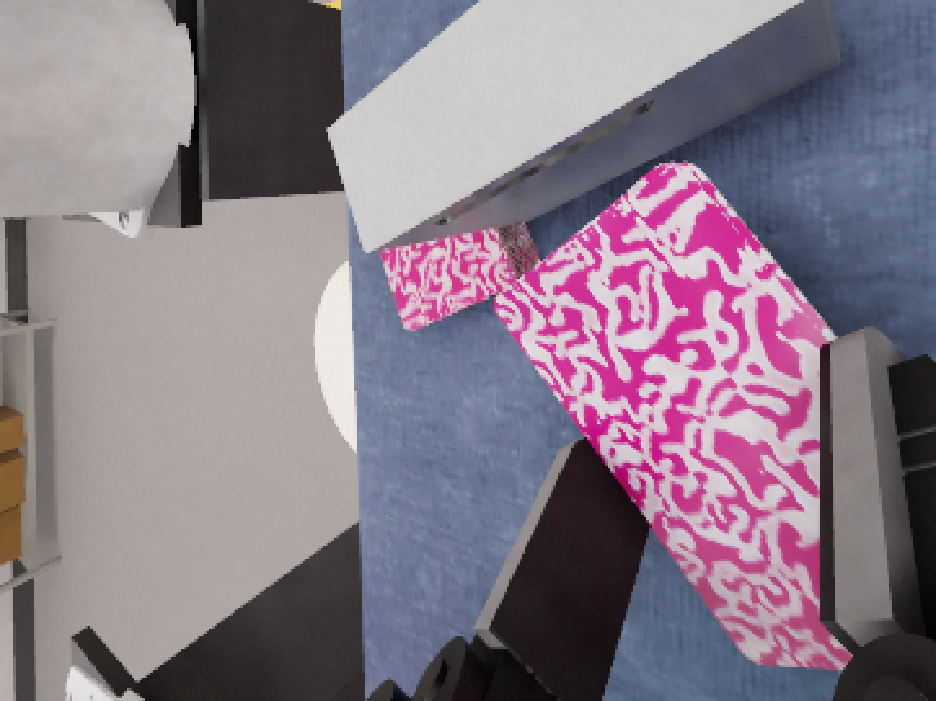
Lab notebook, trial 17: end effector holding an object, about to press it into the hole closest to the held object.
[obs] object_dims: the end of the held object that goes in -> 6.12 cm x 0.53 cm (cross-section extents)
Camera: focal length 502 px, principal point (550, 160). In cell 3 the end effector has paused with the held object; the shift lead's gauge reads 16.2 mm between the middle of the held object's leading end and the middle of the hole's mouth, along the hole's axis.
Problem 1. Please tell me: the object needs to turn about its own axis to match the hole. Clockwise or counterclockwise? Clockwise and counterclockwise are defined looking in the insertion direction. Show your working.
Across its leading end, its midline runs from (495, 296) to (671, 153)
Matched to the hole, that would run from (481, 307) to (680, 146)
So it's rolled about 11° counterclockwise
Answer: clockwise
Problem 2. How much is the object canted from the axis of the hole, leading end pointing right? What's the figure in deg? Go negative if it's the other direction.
-17
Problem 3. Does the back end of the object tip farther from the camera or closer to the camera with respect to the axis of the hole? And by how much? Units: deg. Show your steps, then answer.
If it were straight, the object would be seen about 86° from end-on
It's seen about 90° from end-on
Its back end leans 90 - 86 = 4° farther from the camera, so its leading end points closer to the camera
Answer: farther, 4°
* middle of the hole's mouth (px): (531, 171)
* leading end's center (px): (568, 237)
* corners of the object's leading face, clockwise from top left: (487, 302), (665, 158), (676, 149), (502, 290)
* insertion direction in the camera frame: [-0.37, -0.90, 0.22]
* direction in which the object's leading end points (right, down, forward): [-0.62, -0.77, 0.14]
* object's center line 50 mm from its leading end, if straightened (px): (680, 514)
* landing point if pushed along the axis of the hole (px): (537, 160)
